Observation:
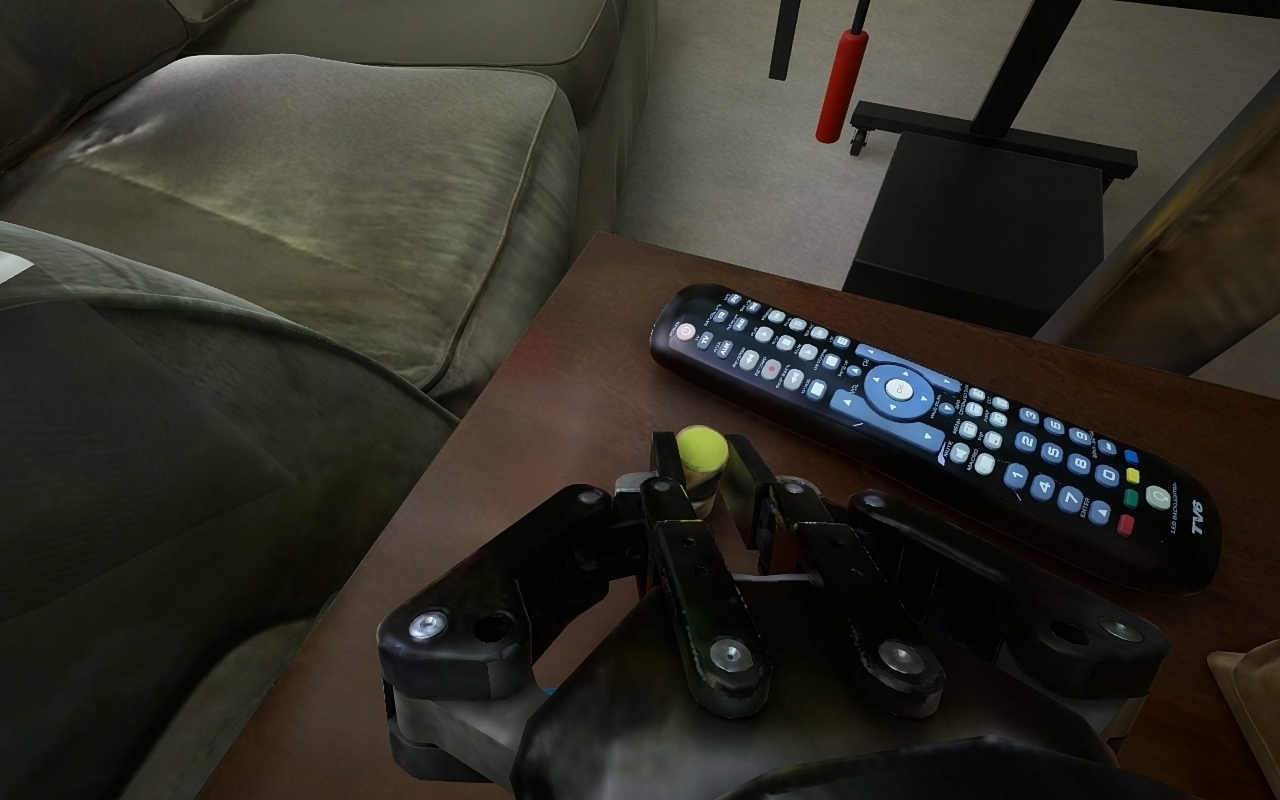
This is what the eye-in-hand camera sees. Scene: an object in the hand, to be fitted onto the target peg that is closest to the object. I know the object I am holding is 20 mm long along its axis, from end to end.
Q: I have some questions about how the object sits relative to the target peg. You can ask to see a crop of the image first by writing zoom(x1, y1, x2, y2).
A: zoom(650, 430, 750, 530)
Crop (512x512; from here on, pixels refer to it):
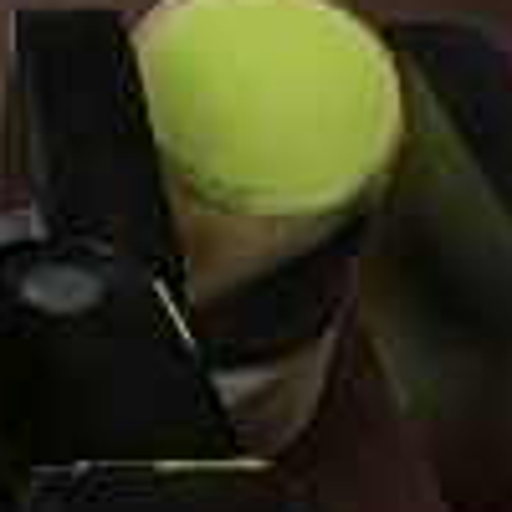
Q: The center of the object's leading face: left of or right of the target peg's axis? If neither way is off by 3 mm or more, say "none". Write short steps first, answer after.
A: Bottom at [219, 233], target peg at [221, 251]
Gap along the axis ≈ 1.7 mm
Pushed straight on, it lands at [217, 245]
Its miss has a component of 4.9 px left
Scale that way ≈ 14.38 px/mm
Offset = 4.9 / 14.38 = 0.3 mm
Final answer: none
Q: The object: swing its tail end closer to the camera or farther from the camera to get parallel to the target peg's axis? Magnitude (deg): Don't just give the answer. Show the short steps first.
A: Bottom at [219, 233]
10 mm back along its center line: [242, 160]
If it were straight, that would be at [229, 166]
The difference has a component of 8.3 px farther from the camera
At about 13.31 px/mm, that's 8.3 / 13.31 = 0.6 mm
Its tail end leans asin(0.6 / 10) = 3° that way, so its bottom points closer to the camera
Final answer: 3 degrees closer
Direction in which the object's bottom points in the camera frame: [-0.07, 0.61, 0.79]
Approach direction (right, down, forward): [0.01, 0.57, 0.82]
